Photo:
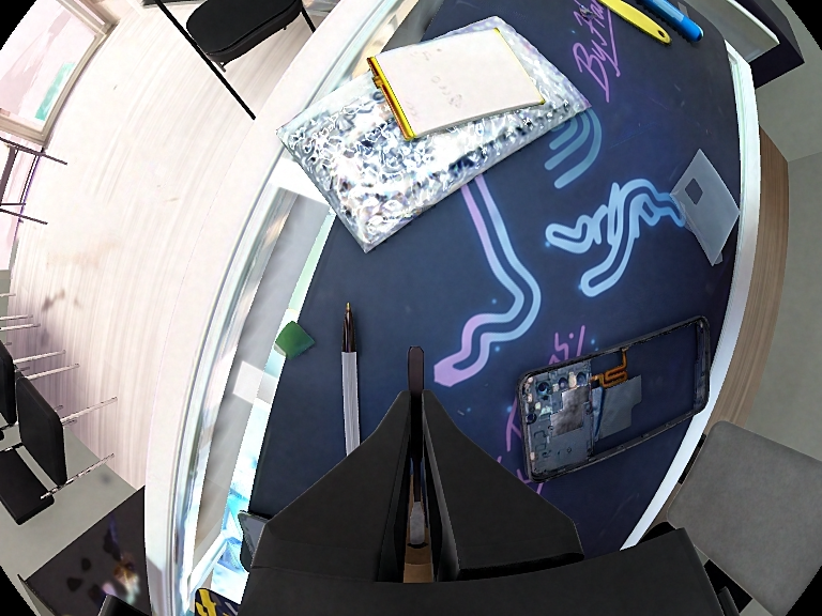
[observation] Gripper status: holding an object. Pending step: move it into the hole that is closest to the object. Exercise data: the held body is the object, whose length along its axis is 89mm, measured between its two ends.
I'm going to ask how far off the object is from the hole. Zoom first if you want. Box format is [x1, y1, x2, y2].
[370, 450, 480, 560]
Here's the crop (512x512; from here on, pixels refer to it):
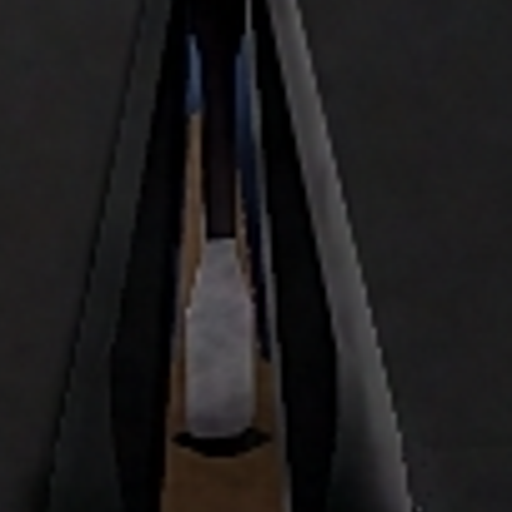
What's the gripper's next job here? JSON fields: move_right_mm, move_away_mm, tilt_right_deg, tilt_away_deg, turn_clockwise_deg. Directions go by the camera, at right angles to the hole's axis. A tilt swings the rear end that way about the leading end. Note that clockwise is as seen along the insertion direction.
{"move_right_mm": 0.1, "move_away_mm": -0.2, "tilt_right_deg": 0, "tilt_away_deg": 1, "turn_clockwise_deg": 0}
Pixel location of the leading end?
x=220, y=436
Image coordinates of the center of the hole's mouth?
x=221, y=438
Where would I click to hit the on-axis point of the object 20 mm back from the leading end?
x=219, y=281
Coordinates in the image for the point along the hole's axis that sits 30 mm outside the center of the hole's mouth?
x=222, y=193
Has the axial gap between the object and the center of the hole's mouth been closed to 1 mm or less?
yes
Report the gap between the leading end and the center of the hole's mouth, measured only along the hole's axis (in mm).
0.1
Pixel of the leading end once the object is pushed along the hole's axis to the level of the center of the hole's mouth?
x=220, y=437
